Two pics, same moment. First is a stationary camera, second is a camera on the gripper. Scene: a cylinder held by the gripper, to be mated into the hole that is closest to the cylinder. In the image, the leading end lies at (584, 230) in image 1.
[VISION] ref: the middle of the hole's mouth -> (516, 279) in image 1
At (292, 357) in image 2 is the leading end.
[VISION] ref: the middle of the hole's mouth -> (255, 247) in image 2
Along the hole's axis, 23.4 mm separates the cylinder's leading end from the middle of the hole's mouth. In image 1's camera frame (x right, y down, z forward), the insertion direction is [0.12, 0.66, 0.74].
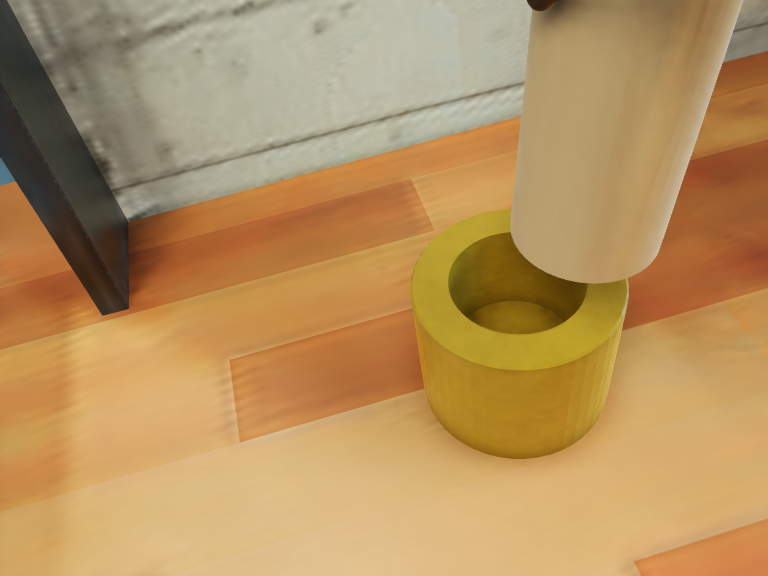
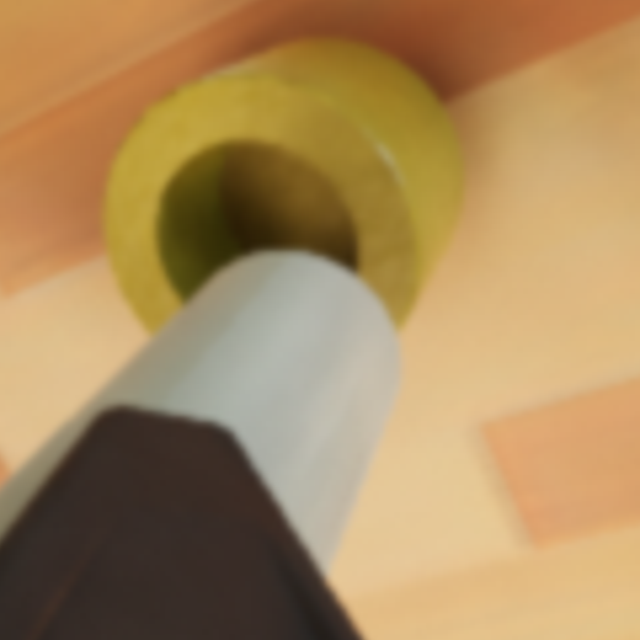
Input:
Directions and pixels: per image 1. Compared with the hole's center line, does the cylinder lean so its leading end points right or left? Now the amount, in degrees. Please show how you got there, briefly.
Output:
Leading end at (584, 230)
30 mm back along its center line: (611, 99)
If it were straight, that would be at (601, 100)
The difference has a component of 10.8 px right
At about 6.29 px/mm, that's 10.8 / 6.29 = 1.7 mm
Its rear end leans asin(1.7 / 30) = 3° that way, so its leading end points left
=> 3° left
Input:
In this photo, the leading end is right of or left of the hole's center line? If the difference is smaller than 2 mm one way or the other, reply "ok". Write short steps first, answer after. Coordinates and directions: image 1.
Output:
Leading end at (584, 230), hole at (516, 279)
Gap along the axis ≈ 23.4 mm
Pushed straight in, it lands at (574, 305)
Its miss has a component of 59.4 px right
Scale that way ≈ 4.46 px/mm
Offset = 59.4 / 4.46 = 13.3 mm
=> right
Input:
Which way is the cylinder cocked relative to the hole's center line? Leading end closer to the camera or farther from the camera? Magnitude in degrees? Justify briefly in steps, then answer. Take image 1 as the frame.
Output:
If it were straight, the cylinder would be seen about 46° from end-on
It's seen about 47° from end-on
Its rear end leans 47 - 46 = 1° farther from the camera, so its leading end points closer to the camera
=> 1° closer
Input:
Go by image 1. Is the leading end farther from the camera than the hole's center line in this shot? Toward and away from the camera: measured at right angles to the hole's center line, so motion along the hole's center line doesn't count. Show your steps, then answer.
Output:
Image 1: leading end at (584, 230), hole at (516, 279)
Image 2: leading end at (292, 357), hole at (255, 247)
Let g be the gap along the axis, d the offset away from image 1's camera, and s the offset to the right in image 1
s ≈ 13.3 mm
In image 1 it looks 10.2 mm out along the axis: 0.67 g + 0.74 d - 0.05 s = 10.2
In image 2 it looks 5.9 mm out along the axis: 0.45 g - 0.62 d - 0.65 s = 5.9
Solving: g = 23.4 mm, d = -6.5 mm
=> no
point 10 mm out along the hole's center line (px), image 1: (517, 250)
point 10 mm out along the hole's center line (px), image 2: (231, 268)
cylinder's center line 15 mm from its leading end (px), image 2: (260, 406)
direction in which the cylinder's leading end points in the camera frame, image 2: [0.20, -0.41, 0.89]
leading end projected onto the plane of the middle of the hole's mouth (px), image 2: (340, 295)
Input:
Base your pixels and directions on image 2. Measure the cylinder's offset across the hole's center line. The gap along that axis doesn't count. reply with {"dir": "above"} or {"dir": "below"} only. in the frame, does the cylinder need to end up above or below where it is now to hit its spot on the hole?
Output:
{"dir": "above"}
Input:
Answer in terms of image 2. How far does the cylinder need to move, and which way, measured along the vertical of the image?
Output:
6.5 mm toward the top
